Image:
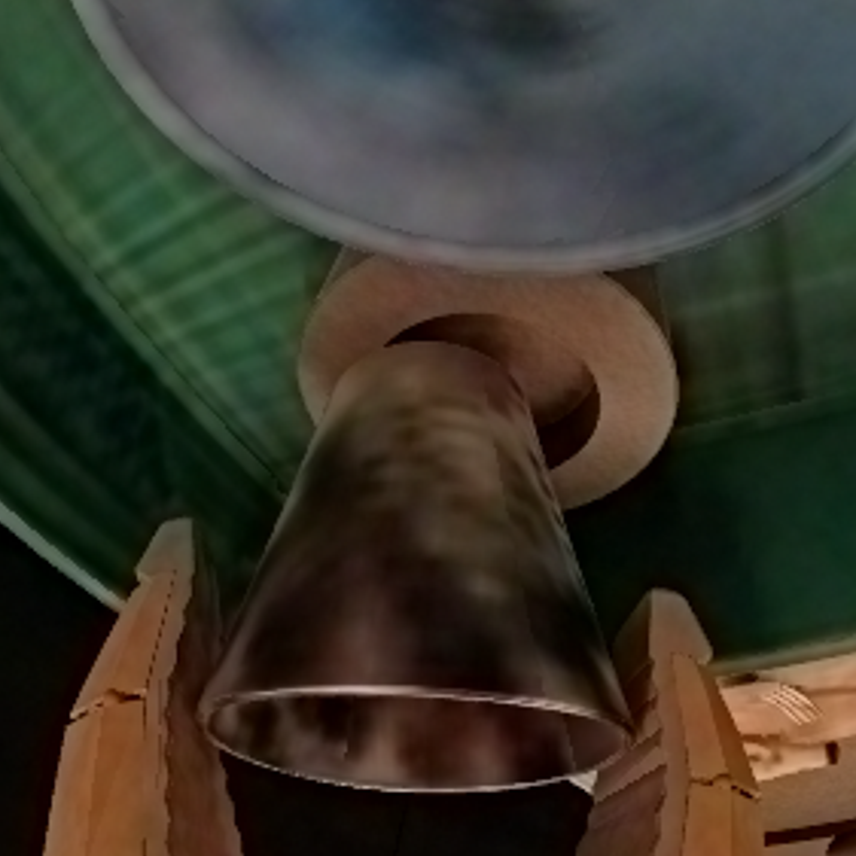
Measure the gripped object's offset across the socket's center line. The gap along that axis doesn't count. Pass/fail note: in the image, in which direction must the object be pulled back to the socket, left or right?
Right
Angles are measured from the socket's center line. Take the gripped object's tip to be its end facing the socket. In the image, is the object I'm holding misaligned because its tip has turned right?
No
